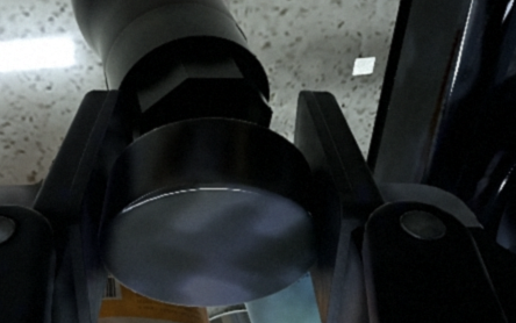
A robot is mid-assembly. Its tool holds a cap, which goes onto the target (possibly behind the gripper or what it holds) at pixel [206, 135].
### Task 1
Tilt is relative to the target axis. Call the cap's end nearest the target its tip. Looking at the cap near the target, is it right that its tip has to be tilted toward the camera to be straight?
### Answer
No

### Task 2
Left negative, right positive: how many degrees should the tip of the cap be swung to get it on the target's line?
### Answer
-16°

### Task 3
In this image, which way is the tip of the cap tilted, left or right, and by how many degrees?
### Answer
Right, 16 degrees

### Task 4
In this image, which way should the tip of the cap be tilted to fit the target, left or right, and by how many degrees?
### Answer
Left, 16 degrees

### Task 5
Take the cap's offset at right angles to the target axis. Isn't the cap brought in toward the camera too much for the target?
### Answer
Yes

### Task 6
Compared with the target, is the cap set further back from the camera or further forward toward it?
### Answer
Further forward

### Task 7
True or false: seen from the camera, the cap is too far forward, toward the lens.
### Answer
True

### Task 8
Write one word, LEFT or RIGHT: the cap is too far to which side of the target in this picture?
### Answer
LEFT

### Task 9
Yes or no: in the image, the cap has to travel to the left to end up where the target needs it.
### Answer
No

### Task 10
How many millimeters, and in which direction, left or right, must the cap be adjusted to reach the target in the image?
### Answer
2.3 mm, right
